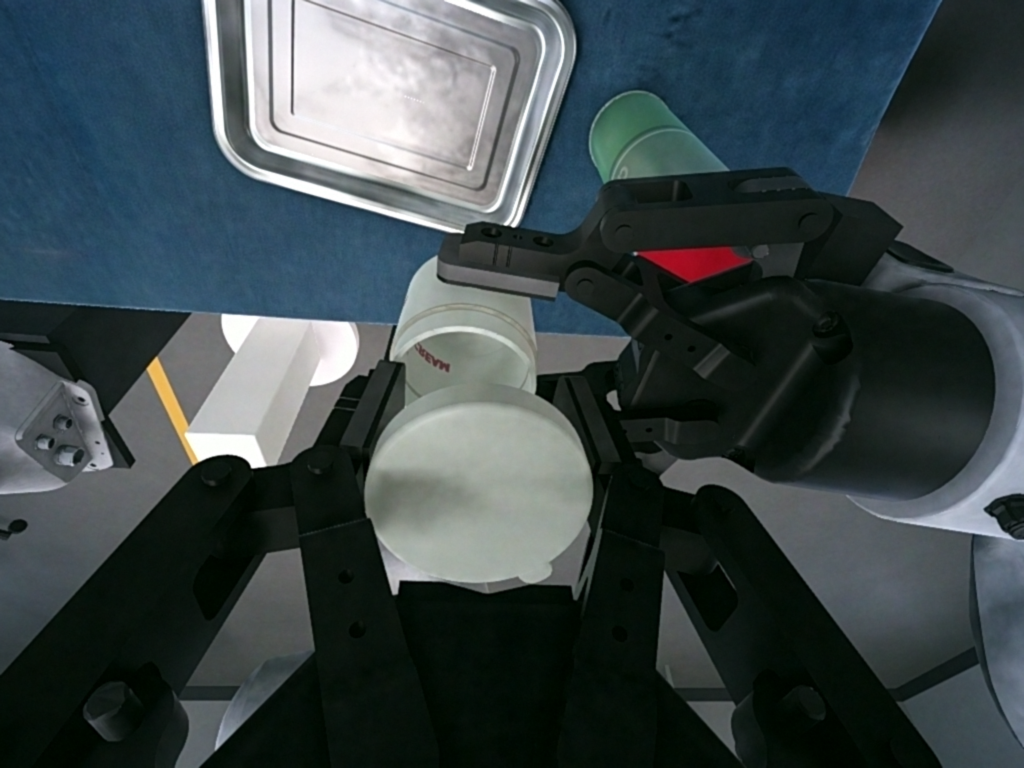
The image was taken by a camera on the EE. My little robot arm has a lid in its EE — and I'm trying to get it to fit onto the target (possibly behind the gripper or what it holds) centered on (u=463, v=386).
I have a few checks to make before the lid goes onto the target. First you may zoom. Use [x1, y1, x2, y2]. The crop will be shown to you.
[330, 280, 680, 630]
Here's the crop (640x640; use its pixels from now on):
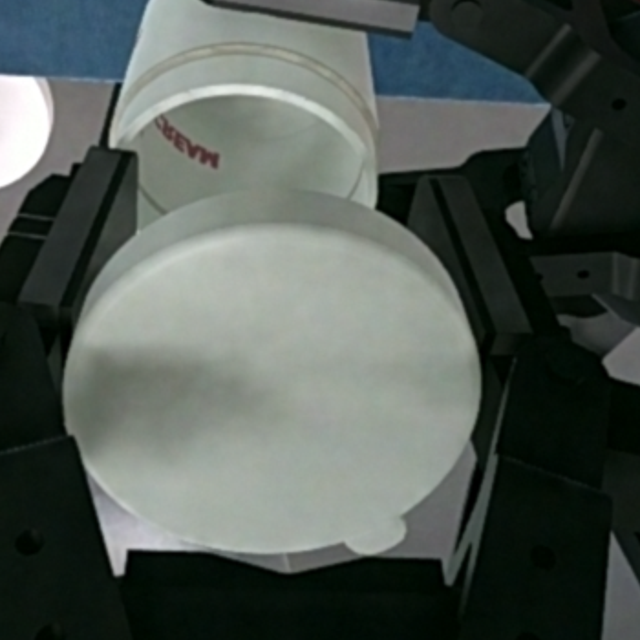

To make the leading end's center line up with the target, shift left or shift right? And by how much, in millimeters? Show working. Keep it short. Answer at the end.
Leading end at (274, 359), target at (243, 194)
Gap along the axis ≈ 36.2 mm
Pushed straight on, it lands at (280, 183)
Its miss has a component of 36.3 px right
Scale that way ≈ 5.98 px/mm
Offset = 36.3 / 5.98 = 6.1 mm
=> 6.1 mm left

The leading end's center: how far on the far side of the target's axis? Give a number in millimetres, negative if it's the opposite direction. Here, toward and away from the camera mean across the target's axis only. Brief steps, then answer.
Leading end at (274, 359), target at (243, 194)
Gap along the axis ≈ 36.2 mm
Pushed straight on, it lands at (280, 183)
Its miss has a component of 13.8 px towards the camera
Scale that way ≈ 4.42 px/mm
Offset = 13.8 / 4.42 = 3.1 mm
=> -3.1

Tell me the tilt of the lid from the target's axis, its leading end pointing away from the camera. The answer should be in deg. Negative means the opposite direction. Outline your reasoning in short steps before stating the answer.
Leading end at (274, 359)
10 mm back along its center line: (275, 408)
If it were straight, that would be at (272, 422)
The difference has a component of 11.6 px towards the camera
At about 4.48 px/mm, that's 11.6 / 4.48 = 2.6 mm
Its tail end leans asin(2.6 / 10) = 15° that way, so its leading end points away from the camera
=> 15

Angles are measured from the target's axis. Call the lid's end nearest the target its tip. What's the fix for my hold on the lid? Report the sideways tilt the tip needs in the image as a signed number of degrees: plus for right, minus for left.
2°
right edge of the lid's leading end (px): (464, 363)
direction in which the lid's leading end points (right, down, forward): [-0.07, -0.46, 0.89]
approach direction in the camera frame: [-0.02, -0.67, 0.74]
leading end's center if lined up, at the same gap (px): (229, 371)
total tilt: 15 degrees
